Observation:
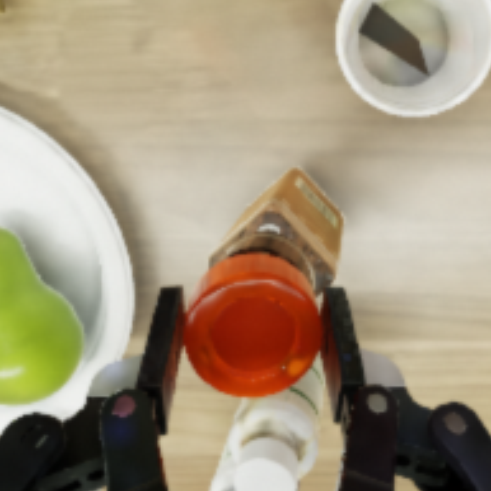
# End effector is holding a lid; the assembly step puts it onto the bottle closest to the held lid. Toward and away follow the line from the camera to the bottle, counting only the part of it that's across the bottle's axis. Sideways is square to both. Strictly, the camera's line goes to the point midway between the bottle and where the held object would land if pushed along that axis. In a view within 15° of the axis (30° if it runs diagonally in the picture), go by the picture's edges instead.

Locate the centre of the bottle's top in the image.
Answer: (260, 295)
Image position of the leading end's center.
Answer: (253, 314)
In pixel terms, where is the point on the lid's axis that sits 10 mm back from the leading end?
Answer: (253, 329)
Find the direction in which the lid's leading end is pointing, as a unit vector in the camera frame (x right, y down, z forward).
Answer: [-0.13, -0.21, 0.97]
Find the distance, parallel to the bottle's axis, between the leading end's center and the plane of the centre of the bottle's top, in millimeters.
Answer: 12.8 mm
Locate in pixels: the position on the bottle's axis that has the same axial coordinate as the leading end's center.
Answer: (252, 312)
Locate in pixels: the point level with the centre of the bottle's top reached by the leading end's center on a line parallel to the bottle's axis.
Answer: (260, 297)
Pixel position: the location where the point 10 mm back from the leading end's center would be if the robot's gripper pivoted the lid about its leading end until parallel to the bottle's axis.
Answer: (246, 330)
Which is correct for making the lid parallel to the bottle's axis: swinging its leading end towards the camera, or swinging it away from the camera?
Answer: towards
